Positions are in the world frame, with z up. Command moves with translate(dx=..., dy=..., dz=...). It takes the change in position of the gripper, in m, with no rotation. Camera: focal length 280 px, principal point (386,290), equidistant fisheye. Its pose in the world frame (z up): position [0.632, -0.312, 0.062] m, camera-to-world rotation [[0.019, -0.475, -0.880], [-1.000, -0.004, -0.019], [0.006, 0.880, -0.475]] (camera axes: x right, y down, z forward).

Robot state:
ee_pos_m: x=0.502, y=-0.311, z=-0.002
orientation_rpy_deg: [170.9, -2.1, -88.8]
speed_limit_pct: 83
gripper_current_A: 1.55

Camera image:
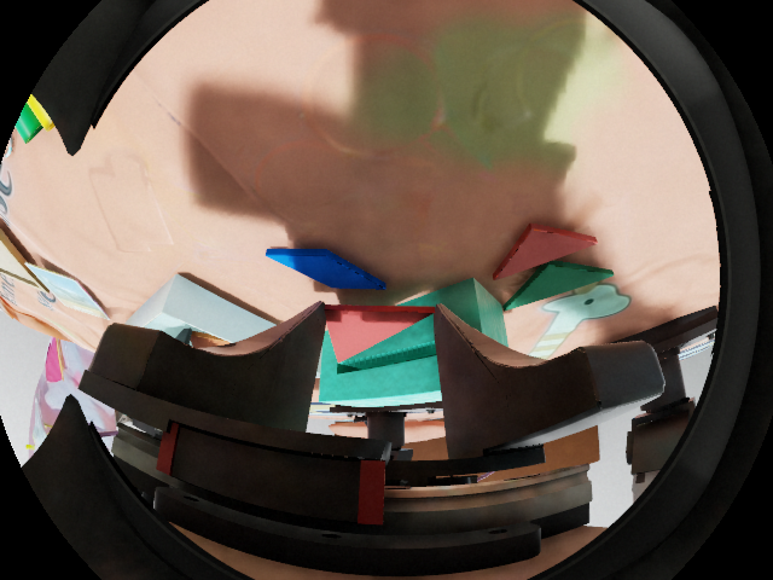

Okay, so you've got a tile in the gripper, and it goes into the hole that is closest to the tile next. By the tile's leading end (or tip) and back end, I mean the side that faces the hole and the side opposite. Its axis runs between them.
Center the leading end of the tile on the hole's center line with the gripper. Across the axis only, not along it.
translate(dx=-0.004, dy=0.004, dz=0.011)
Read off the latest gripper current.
1.55 A
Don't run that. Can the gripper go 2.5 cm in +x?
translate(dx=0.025, dy=0.000, dz=0.000)
